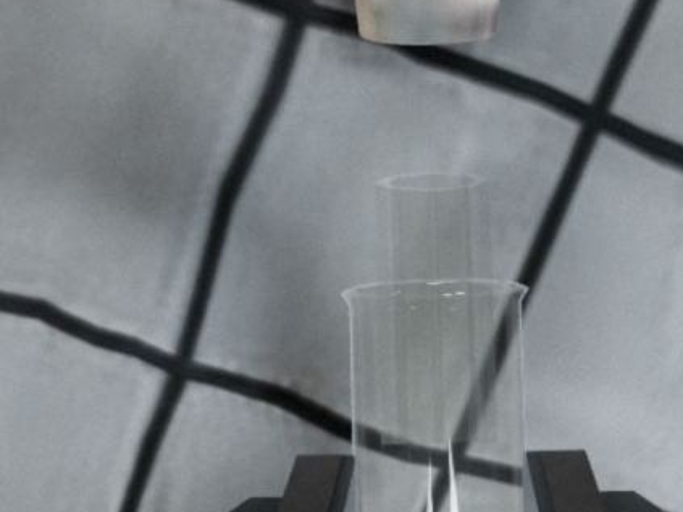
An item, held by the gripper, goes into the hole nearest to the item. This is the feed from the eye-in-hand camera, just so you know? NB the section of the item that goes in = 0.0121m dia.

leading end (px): x=431, y=181
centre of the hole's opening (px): x=427, y=35
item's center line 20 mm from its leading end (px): x=437, y=358
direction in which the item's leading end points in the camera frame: [-0.03, -0.99, 0.11]
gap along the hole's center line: 16.8 mm
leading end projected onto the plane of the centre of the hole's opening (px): x=429, y=32
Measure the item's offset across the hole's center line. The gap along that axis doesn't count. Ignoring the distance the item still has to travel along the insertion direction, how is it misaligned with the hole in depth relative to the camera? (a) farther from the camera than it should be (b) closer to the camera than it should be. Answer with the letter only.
a
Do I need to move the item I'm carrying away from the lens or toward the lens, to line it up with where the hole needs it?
I need to move it toward the lens.
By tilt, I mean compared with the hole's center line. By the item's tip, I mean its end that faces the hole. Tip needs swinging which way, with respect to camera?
Toward the camera.
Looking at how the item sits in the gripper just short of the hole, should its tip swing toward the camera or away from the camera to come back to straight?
Its tip should swing 24° toward the camera.
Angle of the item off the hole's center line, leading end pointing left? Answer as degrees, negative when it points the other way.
1
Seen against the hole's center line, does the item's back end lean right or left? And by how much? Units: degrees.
right, 1°
